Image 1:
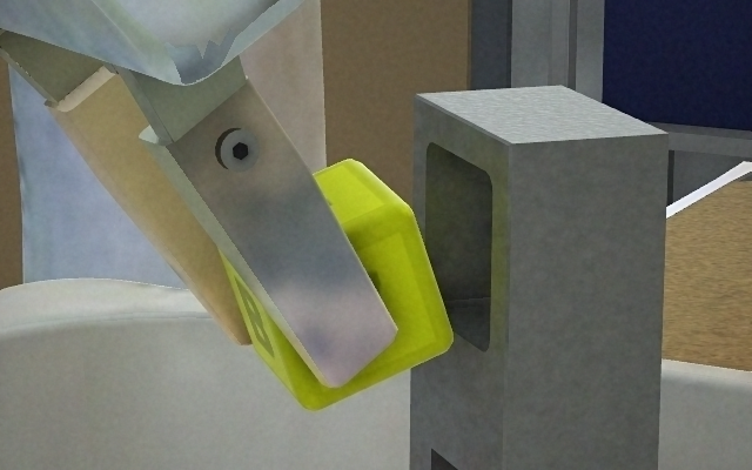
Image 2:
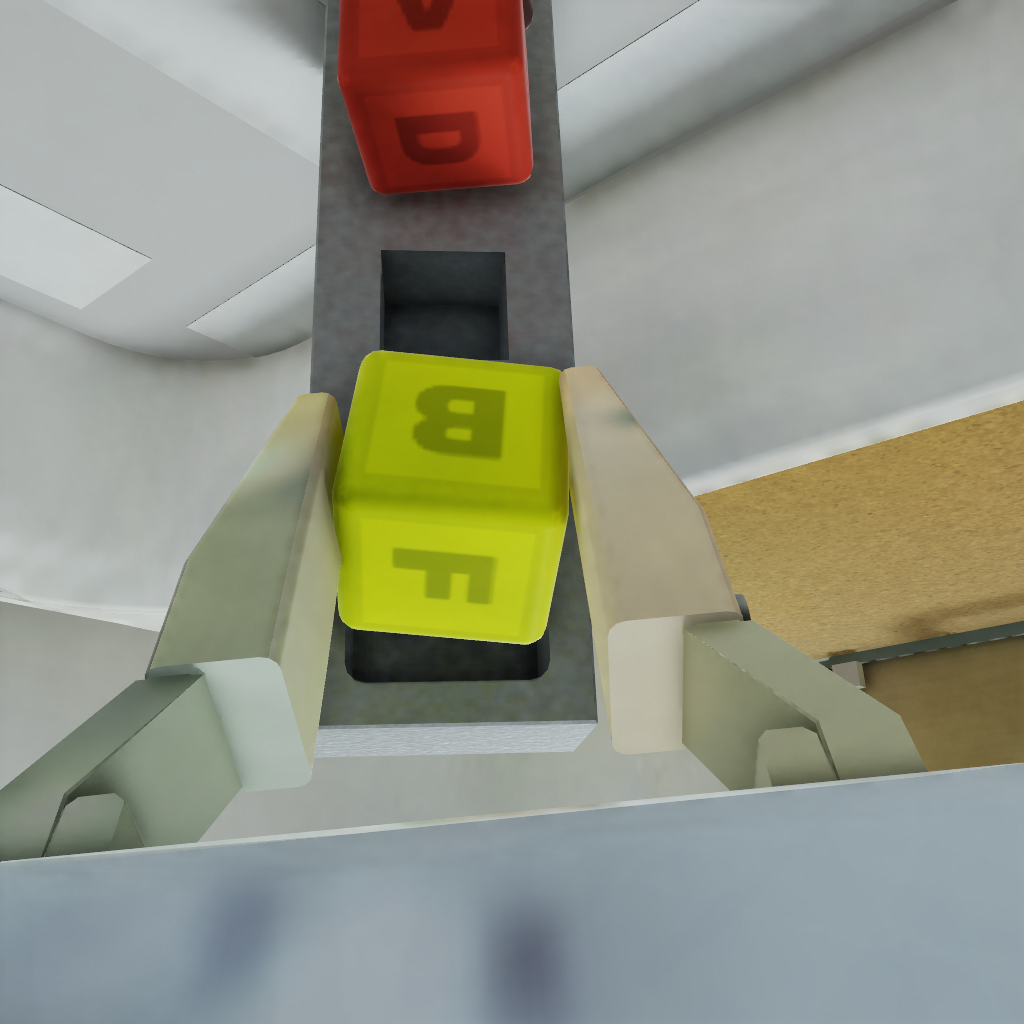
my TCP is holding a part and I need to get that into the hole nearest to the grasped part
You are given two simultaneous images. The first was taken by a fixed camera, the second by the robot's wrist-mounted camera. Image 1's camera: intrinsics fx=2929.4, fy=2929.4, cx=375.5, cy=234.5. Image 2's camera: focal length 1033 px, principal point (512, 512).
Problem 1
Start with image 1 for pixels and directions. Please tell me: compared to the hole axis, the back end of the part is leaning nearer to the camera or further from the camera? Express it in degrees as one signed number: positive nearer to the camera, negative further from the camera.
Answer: -7.3

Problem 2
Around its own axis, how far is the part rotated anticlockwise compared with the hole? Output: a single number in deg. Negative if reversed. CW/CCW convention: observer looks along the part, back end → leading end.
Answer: -6.2

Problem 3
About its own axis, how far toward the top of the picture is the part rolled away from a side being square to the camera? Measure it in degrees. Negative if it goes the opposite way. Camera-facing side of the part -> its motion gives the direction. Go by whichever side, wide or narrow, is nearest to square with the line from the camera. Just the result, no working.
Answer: -26.5

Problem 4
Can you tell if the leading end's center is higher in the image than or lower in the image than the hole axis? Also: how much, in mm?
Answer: 0 mm

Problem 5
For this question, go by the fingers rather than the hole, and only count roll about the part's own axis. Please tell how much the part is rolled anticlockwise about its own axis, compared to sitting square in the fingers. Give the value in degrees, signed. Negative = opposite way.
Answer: -6.3

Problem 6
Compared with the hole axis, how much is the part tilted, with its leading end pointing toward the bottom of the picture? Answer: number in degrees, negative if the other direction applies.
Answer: -19.5

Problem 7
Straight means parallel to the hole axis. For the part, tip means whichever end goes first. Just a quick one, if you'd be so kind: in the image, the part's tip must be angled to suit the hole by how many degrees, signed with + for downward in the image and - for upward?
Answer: +19.5°
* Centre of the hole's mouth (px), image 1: (457, 245)
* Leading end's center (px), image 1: (408, 248)
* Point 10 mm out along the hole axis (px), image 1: (411, 249)
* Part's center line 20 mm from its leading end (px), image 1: (319, 288)
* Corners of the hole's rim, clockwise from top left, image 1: (426, 138), (493, 175), (489, 356), (424, 310)
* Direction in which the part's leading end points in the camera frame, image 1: [0.89, -0.40, 0.20]
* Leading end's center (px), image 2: (448, 565)
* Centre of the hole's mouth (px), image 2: (447, 582)
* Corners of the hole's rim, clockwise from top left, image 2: (348, 490), (542, 490), (551, 679), (344, 683)
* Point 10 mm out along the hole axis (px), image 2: (448, 565)
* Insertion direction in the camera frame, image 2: [-0.08, 0.37, 0.93]
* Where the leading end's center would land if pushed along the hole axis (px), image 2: (447, 583)
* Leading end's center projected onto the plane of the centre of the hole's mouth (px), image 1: (457, 244)
